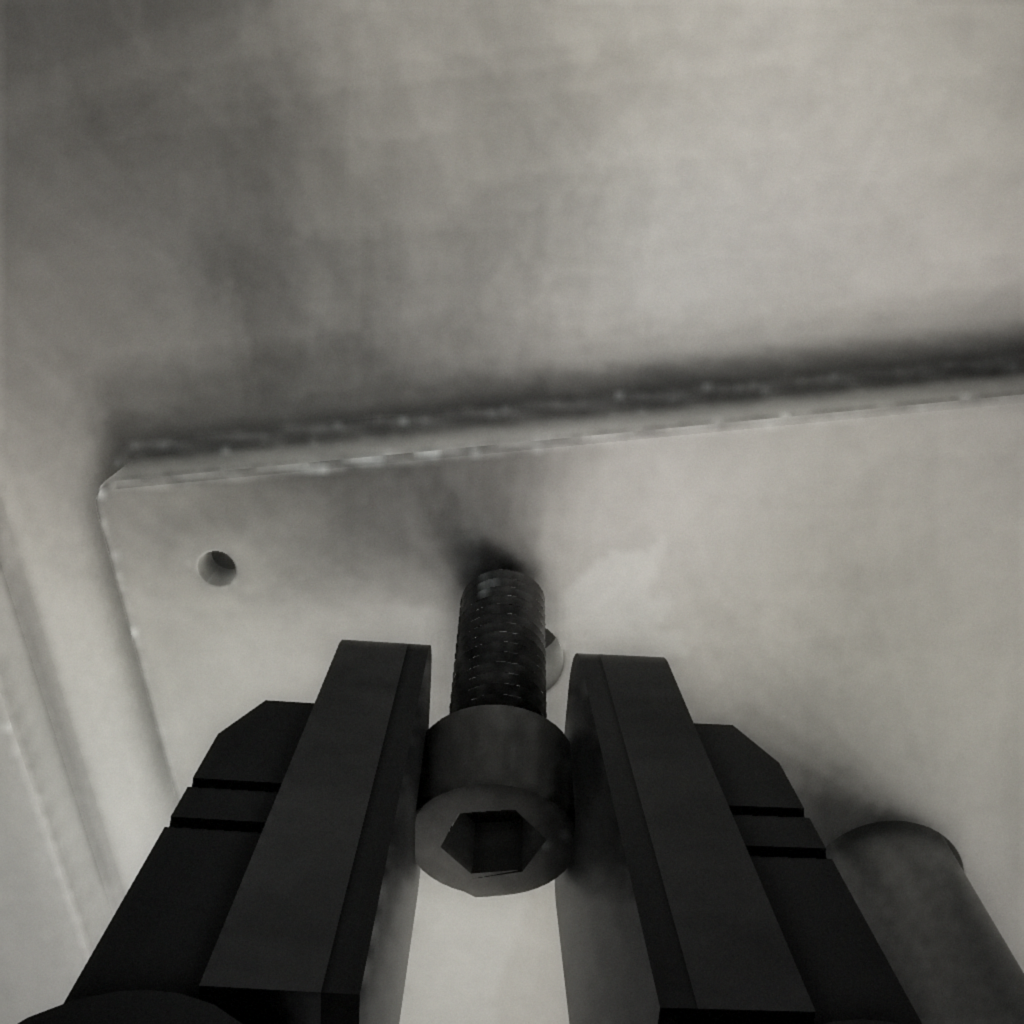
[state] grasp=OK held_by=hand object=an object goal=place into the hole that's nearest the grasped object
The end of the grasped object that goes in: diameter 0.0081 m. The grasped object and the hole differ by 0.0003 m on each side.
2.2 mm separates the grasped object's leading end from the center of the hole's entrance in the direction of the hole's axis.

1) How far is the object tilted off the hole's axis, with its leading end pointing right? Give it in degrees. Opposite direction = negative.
-1
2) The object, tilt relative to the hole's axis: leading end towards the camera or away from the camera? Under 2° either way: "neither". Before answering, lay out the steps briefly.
Leading end at (502, 601)
20 mm back along its center line: (495, 757)
If it were straight, that would be at (494, 714)
The difference has a component of 46.2 px away from the camera
At about 10.78 px/mm, that's 46.2 / 10.78 = 4.3 mm
Its rear end leans asin(4.3 / 20) = 12° that way, so its leading end points towards the camera
=> towards
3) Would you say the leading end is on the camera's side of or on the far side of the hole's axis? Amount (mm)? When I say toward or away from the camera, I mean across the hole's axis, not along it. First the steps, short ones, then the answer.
Leading end at (502, 601), hole at (519, 660)
Gap along the axis ≈ 2.2 mm
Pushed straight in, it lands at (503, 591)
Its miss has a component of 68.2 px towards the camera
Scale that way ≈ 8.83 px/mm
Offset = 68.2 / 8.83 = 7.7 mm
=> camera's side, 7.7 mm
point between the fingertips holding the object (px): (494, 805)
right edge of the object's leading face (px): (544, 603)
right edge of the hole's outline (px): (563, 663)
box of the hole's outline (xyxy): [476, 622, 562, 698]
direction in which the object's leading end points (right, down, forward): [0.02, -0.55, 0.84]
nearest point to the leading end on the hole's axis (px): (519, 672)
